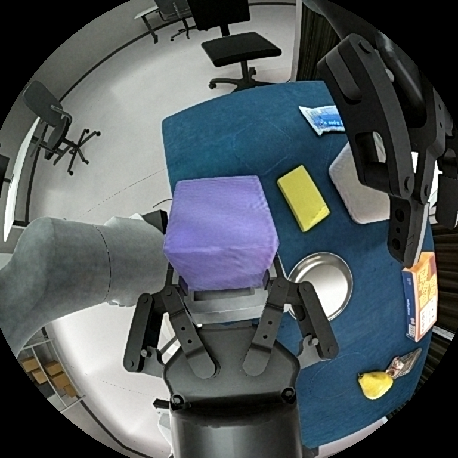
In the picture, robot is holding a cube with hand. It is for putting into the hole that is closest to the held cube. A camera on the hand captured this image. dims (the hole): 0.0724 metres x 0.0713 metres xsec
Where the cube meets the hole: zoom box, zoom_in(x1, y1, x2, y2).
zoom_in(160, 150, 340, 330)
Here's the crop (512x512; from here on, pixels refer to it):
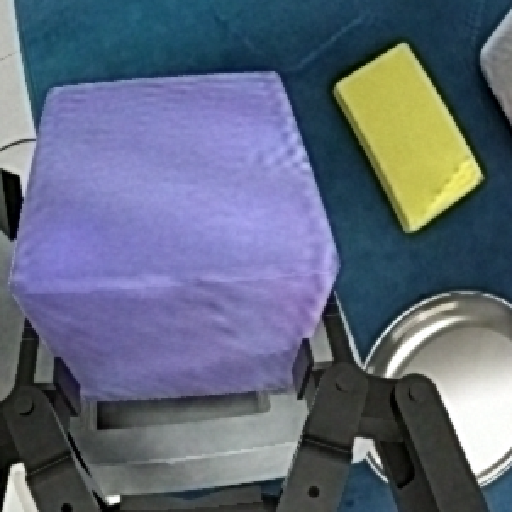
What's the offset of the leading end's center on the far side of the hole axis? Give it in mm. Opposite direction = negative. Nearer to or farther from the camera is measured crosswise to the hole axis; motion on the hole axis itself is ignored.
-3
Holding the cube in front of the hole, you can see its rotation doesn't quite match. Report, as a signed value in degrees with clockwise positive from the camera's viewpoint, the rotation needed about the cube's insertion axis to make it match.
-2 degrees
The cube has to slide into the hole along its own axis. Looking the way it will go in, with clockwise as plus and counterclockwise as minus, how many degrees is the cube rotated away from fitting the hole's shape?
+2°
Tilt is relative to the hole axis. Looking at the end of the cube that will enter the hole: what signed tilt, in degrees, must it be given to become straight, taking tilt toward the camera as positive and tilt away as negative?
10°
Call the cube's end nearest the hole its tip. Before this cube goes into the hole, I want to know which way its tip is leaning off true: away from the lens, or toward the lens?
Away from the lens
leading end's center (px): [180, 304]
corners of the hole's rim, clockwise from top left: [86, 287], [239, 271], [271, 411], [79, 431]
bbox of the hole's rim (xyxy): [79, 271, 271, 431]
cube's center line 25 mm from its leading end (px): [176, 265]
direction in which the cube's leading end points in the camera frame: [0.02, 0.62, 0.78]
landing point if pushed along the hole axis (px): [185, 348]
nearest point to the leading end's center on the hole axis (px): [161, 299]
